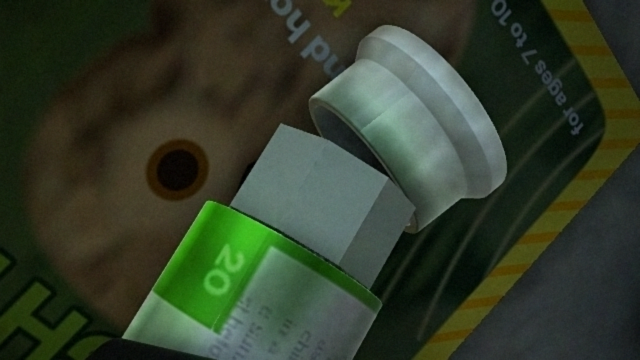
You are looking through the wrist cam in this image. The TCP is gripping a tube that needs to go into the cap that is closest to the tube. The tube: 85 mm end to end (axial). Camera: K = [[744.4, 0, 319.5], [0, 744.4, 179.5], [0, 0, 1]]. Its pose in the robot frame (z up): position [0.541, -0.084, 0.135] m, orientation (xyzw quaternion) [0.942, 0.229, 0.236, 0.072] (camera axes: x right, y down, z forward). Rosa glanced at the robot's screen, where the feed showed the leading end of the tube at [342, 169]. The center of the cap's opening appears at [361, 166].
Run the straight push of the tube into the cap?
No. Swing the tube's rear end 21° toward the top of the picture, pivoting on its leading end. Move the tube 1.4 mm toward the bottom of the picture and 16.7 mm further from the camera. Then push it straight in.
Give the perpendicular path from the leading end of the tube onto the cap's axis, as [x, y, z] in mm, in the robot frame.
[8.1, -3.6, -14.2]
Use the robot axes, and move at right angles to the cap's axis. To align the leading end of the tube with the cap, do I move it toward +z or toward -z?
-z
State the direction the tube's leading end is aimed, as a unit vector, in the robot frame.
[0.15, 0.98, -0.16]
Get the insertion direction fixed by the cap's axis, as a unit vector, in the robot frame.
[0.45, 0.89, 0.03]
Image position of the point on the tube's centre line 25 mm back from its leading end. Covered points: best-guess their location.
[253, 321]
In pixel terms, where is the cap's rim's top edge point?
[314, 107]
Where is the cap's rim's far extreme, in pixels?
[349, 175]
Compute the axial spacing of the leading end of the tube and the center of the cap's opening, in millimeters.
6.1 mm
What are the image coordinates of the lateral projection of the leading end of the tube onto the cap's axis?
[332, 188]
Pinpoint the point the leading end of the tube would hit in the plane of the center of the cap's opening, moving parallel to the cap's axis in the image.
[375, 144]
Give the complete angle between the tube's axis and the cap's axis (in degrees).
21°
